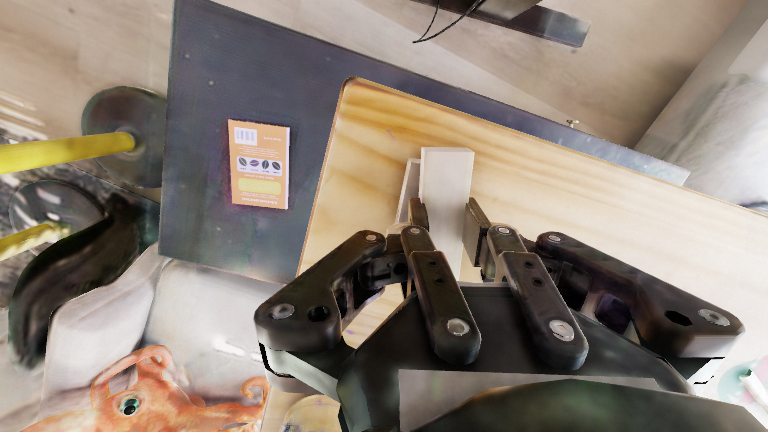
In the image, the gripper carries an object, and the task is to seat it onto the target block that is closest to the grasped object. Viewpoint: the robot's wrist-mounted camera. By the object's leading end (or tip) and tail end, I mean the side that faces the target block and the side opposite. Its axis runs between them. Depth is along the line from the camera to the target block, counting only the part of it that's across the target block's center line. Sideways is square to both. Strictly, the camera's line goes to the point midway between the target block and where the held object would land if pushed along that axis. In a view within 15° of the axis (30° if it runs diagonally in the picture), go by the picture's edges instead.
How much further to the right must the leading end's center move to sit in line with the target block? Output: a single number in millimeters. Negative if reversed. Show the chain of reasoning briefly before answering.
Leading end at (438, 212), target block at (418, 227)
Gap along the axis ≈ 1.2 mm
Pushed straight on, it lands at (438, 212)
Its miss has a component of 24.8 px to the right
Scale that way ≈ 1.72 px/mm
Offset = 24.8 / 1.72 = 14.4 mm
So: -14.4
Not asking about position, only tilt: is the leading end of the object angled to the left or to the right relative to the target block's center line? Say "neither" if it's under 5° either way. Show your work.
Leading end at (438, 212)
10 mm back along its center line: (441, 219)
If it were straight, that would be at (442, 219)
The difference has a component of 0.6 px to the left
At about 1.85 px/mm, that's 0.6 / 1.85 = 0.3 mm
Its tail end leans asin(0.3 / 10) = 2° that way, so its leading end points to the right
So: neither
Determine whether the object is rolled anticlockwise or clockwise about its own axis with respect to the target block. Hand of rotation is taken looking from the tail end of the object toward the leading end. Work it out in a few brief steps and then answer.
Across its leading end, its midline runs from (417, 212) to (459, 213)
Matched to the target block, that would run from (418, 209) to (459, 216)
So it's rolled about 9° anticlockwise
So: Anticlockwise
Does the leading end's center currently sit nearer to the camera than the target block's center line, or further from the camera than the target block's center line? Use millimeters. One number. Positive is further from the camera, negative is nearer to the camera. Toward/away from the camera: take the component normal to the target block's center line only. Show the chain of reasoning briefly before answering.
Leading end at (438, 212), target block at (418, 227)
Gap along the axis ≈ 1.2 mm
Pushed straight on, it lands at (438, 212)
Its miss has a component of 6.6 px nearer to the camera
Scale that way ≈ 1.56 px/mm
Offset = 6.6 / 1.56 = 4.2 mm
So: -4.2
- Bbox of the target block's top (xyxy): [385, 161, 455, 284]
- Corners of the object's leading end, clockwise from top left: (421, 146), (467, 147), (453, 269), (414, 268)
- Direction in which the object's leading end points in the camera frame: [0.01, -0.36, 0.93]
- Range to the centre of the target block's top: 18.2 cm
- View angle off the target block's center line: 25°
